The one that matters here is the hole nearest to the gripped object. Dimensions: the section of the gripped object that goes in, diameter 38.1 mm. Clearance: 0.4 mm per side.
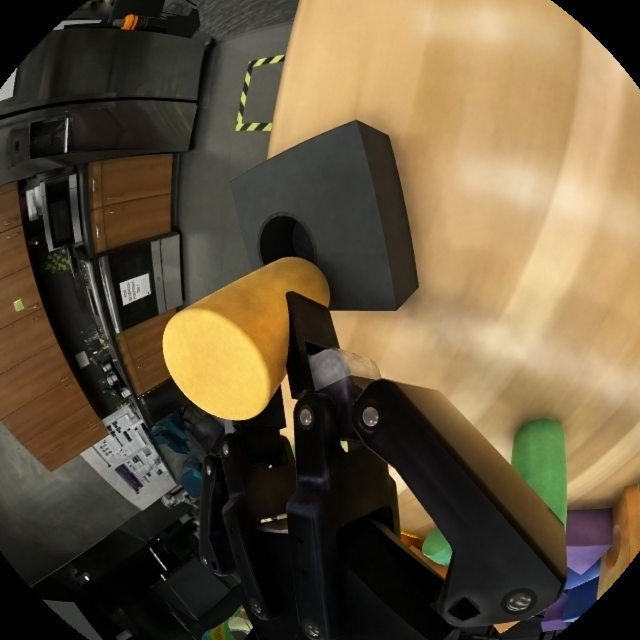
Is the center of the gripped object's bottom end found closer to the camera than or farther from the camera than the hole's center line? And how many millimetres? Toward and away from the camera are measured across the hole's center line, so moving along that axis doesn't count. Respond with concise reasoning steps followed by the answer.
Leading end at [294, 292], hole at [284, 251]
Gap along the axis ≈ 8.2 mm
Pushed straight in, it lands at [304, 288]
Its miss has a component of 4.8 px closer to the camera
Scale that way ≈ 1.36 px/mm
Offset = 4.8 / 1.36 = 3.5 mm
Answer: 3.5 mm closer
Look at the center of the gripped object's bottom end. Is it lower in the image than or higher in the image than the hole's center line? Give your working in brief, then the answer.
Leading end at [294, 292], hole at [284, 251]
Gap along the axis ≈ 8.2 mm
Pushed straight in, it lands at [304, 288]
Its miss has a component of 41.3 px down in the image
Scale that way ≈ 1.86 px/mm
Offset = 41.3 / 1.86 = 22.2 mm
Answer: Lower
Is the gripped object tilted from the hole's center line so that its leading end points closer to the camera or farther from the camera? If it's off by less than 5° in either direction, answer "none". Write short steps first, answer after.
If it were straight, the gripped object would be seen about 46° from end-on
It's seen about 26° from end-on
Its rear end leans 46 - 26 = 20° closer to the camera, so its leading end points farther from the camera
Answer: Farther
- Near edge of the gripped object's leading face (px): [327, 280]
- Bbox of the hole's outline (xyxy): [260, 215, 313, 285]
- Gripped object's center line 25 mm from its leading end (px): [275, 310]
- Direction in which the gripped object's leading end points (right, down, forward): [0.24, -0.38, 0.89]
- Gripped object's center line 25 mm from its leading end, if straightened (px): [258, 310]
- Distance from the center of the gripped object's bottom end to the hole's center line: 22.4 mm
